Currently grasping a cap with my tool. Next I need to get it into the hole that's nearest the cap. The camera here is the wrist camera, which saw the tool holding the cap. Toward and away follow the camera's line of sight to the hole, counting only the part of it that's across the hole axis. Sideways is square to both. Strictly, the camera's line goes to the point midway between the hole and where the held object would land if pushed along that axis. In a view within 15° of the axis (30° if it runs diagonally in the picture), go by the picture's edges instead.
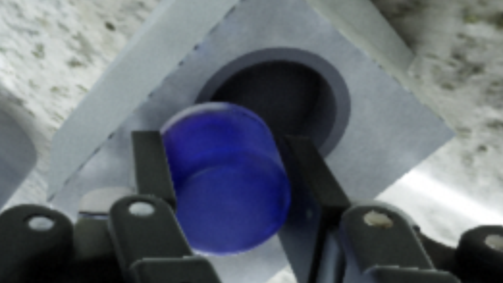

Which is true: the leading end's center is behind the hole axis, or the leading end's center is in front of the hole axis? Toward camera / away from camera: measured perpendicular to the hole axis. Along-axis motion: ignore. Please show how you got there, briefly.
Leading end at (211, 155), hole at (269, 119)
Gap along the axis ≈ 3.5 mm
Pushed straight in, it lands at (209, 148)
Its miss has a component of 8.8 px away from the viewer
Scale that way ≈ 3.32 px/mm
Offset = 8.8 / 3.32 = 2.7 mm
Answer: behind
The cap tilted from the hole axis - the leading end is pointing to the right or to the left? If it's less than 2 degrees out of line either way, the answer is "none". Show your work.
Leading end at (211, 155)
20 mm back along its center line: (223, 202)
If it were straight, that would be at (224, 203)
The difference has a component of 0.4 px to the left
At about 4.48 px/mm, that's 0.4 / 4.48 = 0.1 mm
Its tail end leans asin(0.1 / 20) = 0° that way
Answer: none
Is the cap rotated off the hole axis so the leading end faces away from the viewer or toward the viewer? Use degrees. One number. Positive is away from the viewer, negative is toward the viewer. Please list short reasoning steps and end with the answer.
If it were straight, the cap would be seen about 34° from end-on
It's seen about 33° from end-on
Its tail end leans 34 - 33 = 1° toward the viewer, so its leading end points away from the viewer
Answer: 1
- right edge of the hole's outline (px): (335, 97)
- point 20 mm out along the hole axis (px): (288, 164)
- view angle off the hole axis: 33 degrees
